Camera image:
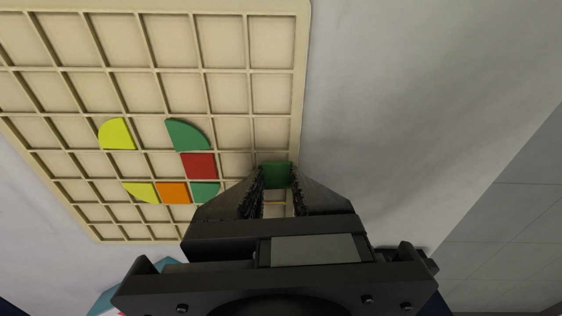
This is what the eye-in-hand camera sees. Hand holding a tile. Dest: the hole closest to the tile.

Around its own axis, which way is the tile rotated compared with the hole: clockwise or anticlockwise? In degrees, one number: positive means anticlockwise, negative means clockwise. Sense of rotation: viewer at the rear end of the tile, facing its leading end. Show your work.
Across its leading end, its midline runs from x=261, y=174 to x=292, y=173
Matched to the hole, that would run from x=261, y=174 to x=292, y=174
So it's rolled about 2° anticlockwise
Answer: +2
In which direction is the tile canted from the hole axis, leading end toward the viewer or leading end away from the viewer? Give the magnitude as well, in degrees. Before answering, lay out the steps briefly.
If it were straight, the tile would be seen about 38° from end-on
It's seen about 37° from end-on
Its rear end leans 38 - 37 = 1° toward the viewer, so its leading end points away from the viewer
Answer: 1 deg away
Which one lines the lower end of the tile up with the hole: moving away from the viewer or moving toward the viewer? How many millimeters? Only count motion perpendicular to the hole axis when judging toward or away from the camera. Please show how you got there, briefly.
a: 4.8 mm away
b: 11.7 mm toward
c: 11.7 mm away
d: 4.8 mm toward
Leading end at x=277, y=174, hole at x=271, y=166
Gap along the axis ≈ 3.3 mm
Pushed straight in, it lands at x=277, y=171
Its miss has a component of 4.6 px away from the viewer
Scale that way ≈ 0.95 px/mm
Offset = 4.6 / 0.95 = 4.8 mm
Answer: d
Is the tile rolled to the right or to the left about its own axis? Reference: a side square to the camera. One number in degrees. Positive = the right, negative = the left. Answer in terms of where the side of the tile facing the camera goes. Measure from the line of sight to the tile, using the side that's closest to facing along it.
-1
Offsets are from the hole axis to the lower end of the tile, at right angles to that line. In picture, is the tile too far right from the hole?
Yes
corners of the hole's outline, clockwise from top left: x=254, y=152, x=288, y=153, x=287, y=179, x=256, y=179
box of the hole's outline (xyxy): [254, 152, 288, 179]
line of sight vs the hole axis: 36 deg
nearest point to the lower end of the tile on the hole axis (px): x=271, y=169
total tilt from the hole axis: 1 deg
